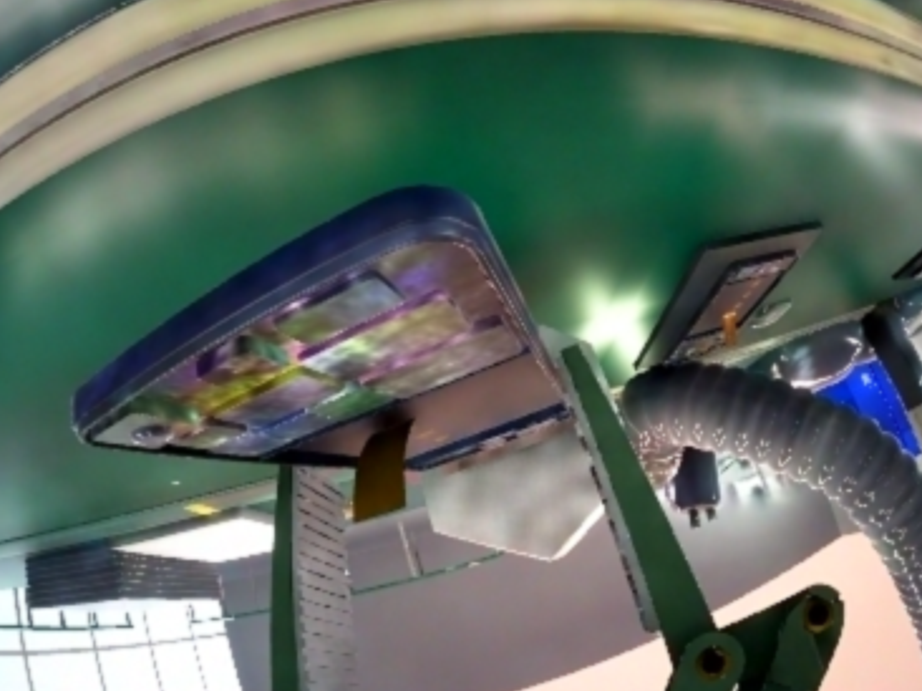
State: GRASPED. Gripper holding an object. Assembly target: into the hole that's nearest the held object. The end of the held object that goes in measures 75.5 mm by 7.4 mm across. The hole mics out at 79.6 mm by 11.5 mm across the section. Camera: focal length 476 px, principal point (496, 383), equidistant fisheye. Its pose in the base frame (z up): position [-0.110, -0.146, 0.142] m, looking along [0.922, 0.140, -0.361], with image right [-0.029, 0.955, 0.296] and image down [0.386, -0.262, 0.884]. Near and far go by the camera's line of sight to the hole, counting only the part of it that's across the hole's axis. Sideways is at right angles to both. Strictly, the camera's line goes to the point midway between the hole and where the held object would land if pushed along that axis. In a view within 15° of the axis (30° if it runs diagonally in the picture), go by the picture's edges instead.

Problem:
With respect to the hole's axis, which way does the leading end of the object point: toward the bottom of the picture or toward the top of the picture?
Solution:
Up
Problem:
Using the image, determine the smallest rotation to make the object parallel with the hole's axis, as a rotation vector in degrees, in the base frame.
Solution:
[2, -6, 4]
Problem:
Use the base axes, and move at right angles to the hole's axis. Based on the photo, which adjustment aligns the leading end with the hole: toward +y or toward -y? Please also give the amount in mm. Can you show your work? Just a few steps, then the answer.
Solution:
Move toward the bottom of the picture ≈ -2.9 mm, along [0.27, -0.67, 0.69]
Move further from the camera ≈ 0.1 mm, along [0.25, -0.64, -0.73]
y: -2.9 × -0.67 + 0.1 × -0.64 = 1.9 mm
Answer: 1.9 mm +y
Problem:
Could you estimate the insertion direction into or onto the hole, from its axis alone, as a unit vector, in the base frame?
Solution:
[0.93, 0.37, 0.00]
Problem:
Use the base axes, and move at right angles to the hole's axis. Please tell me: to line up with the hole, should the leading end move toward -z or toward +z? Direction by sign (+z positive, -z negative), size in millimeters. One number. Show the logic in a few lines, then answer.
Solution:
Move toward the bottom of the picture ≈ -2.9 mm, along [0.27, -0.67, 0.69]
Move further from the camera ≈ 0.1 mm, along [0.25, -0.64, -0.73]
z: -2.9 × 0.69 + 0.1 × -0.73 = -2.1 mm
Answer: -2.1
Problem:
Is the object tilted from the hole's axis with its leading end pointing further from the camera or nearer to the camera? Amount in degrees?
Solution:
8 degrees further
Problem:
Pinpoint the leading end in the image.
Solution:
(494, 438)
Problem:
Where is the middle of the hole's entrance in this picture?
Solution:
(511, 439)
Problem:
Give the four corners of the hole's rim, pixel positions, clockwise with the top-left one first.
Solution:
(437, 456), (583, 399), (591, 421), (443, 477)
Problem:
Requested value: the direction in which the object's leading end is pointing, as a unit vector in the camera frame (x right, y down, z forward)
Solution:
[0.22, 0.18, 0.96]
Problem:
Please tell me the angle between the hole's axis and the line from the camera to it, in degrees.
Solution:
19
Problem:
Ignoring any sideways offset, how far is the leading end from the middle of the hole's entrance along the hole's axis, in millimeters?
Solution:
Can't tell exactly from this far: probably 4 to 29 mm. A closer look would help.
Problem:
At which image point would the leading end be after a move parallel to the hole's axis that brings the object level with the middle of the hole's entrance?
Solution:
(509, 445)
